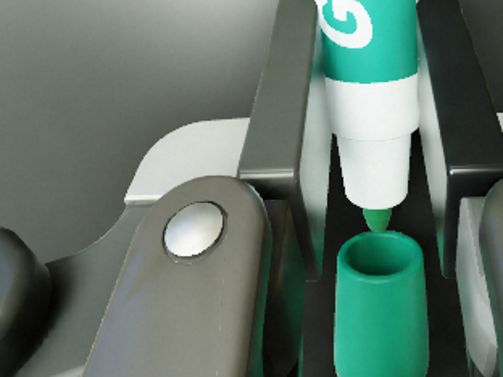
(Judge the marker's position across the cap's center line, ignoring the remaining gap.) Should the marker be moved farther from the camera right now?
Yes

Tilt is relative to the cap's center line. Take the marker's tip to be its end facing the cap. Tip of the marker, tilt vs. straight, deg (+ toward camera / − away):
-5°

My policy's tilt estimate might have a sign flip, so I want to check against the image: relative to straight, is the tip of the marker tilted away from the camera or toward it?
The tip is tilted away from the camera.
